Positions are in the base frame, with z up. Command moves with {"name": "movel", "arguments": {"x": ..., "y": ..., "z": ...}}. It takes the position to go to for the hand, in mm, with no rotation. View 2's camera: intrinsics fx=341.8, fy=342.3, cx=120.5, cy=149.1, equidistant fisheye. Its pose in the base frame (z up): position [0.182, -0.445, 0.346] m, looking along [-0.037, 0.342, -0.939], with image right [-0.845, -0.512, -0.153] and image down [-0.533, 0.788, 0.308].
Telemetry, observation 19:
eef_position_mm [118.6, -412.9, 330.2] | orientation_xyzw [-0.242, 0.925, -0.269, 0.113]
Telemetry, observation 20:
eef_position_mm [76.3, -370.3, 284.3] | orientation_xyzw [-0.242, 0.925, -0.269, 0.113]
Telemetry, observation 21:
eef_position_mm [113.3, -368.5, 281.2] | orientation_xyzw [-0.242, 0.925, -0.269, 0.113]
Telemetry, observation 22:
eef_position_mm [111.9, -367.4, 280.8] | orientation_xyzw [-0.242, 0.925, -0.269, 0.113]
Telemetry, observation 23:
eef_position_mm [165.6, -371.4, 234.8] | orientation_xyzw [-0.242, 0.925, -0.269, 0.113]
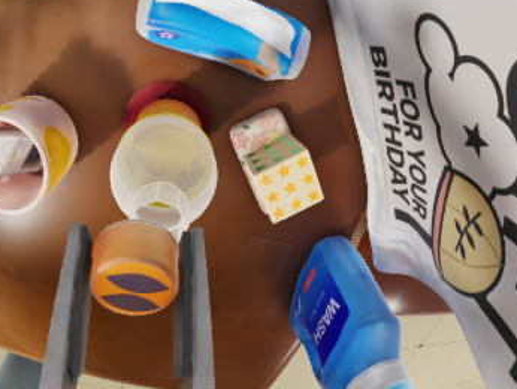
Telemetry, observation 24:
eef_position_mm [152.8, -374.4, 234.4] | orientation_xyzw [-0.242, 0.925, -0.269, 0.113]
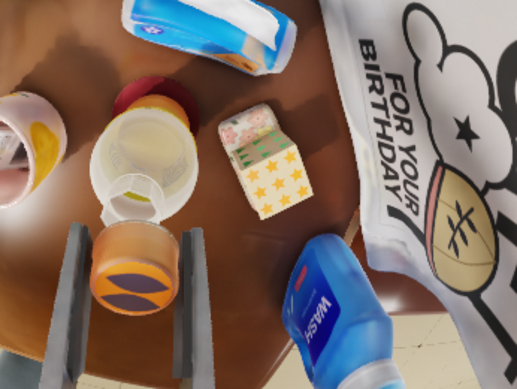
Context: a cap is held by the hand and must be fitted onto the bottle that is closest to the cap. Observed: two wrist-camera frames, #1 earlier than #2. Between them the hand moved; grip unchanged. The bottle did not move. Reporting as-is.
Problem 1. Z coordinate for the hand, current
234.4
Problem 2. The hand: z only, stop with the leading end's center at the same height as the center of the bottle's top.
{"name": "movel", "arguments": {"x": 152.8, "y": -374.4, "z": 209.2}}
